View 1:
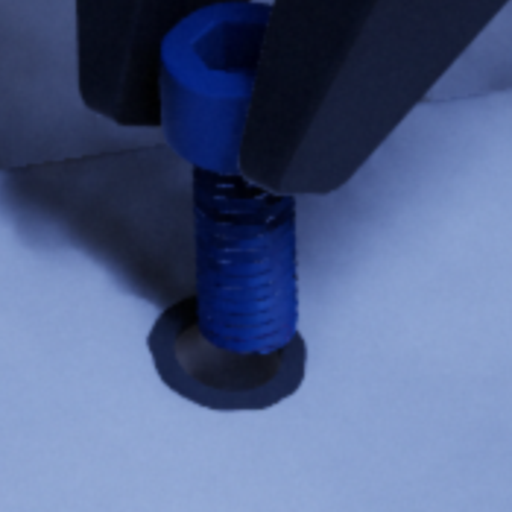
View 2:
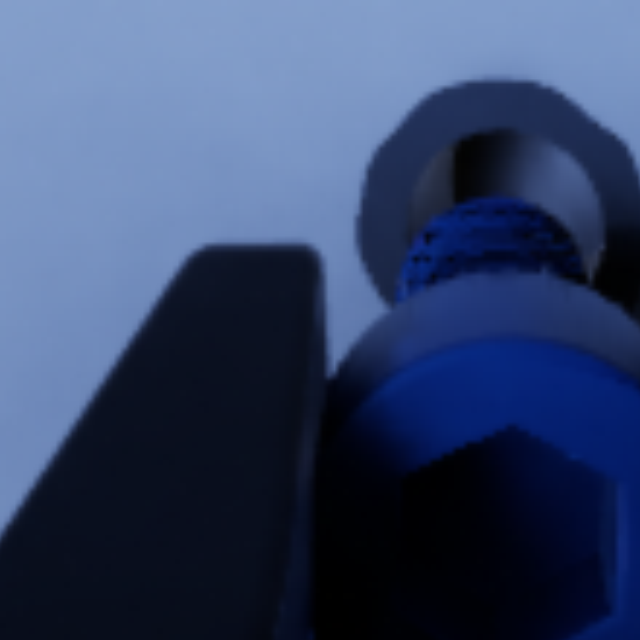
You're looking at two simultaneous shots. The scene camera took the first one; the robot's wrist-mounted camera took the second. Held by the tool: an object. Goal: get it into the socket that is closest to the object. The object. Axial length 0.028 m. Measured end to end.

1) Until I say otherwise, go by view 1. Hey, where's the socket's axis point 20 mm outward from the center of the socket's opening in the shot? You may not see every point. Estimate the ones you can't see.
(262, 176)
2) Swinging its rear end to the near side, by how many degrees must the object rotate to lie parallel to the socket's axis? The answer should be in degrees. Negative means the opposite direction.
5
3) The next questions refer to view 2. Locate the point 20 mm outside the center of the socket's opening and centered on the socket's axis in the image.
(398, 379)
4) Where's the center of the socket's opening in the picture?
(503, 230)
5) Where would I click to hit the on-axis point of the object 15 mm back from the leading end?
(498, 401)
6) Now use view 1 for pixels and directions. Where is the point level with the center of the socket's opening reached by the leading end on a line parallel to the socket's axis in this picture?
(245, 339)
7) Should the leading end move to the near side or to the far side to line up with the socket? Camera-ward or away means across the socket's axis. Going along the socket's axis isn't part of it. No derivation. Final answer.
near side
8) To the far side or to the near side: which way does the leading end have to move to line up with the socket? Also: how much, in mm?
2 mm to the near side
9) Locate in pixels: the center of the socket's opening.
(228, 351)
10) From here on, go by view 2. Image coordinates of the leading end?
(492, 286)
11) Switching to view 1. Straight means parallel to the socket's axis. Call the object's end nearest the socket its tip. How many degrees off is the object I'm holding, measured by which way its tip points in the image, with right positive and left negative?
10°
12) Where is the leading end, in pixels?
(248, 326)
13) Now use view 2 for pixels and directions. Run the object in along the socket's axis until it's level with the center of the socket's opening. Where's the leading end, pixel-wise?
(499, 276)
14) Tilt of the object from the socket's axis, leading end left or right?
left
